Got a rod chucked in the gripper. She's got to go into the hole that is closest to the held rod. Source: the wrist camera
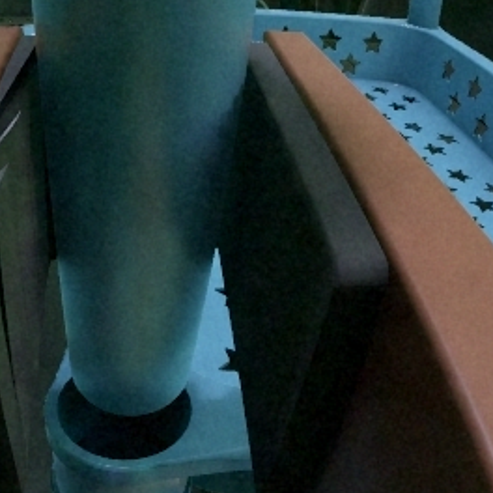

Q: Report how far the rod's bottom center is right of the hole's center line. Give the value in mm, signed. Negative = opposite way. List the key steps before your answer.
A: Bottom at (130, 368), hole at (124, 405)
Gap along the axis ≈ 2.7 mm
Pushed straight in, it lands at (129, 380)
Its miss has a component of 4.4 px right
Scale that way ≈ 6.76 px/mm
Offset = 4.4 / 6.76 = 0.7 mm
=> 0.7
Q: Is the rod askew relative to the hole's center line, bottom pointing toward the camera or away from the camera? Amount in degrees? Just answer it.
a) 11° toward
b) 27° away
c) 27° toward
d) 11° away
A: d
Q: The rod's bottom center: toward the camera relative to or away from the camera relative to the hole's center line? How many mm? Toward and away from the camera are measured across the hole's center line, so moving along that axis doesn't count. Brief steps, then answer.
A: Bottom at (130, 368), hole at (124, 405)
Gap along the axis ≈ 2.7 mm
Pushed straight in, it lands at (129, 380)
Its miss has a component of 25.3 px away from the camera
Scale that way ≈ 4.97 px/mm
Offset = 25.3 / 4.97 = 5.1 mm
=> Away, 5.1 mm
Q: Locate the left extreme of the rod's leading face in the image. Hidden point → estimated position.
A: (70, 365)
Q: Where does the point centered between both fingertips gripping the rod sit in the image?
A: (141, 146)
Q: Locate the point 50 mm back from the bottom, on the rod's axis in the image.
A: (142, 64)
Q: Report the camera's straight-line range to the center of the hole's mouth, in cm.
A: 9.0 cm
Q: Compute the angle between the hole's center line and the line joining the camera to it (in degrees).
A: 40°
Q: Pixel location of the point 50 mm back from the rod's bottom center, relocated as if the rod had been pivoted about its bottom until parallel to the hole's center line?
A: (140, 29)
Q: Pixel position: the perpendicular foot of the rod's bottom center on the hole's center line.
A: (124, 393)
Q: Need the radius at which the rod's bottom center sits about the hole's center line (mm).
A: 5.1 mm
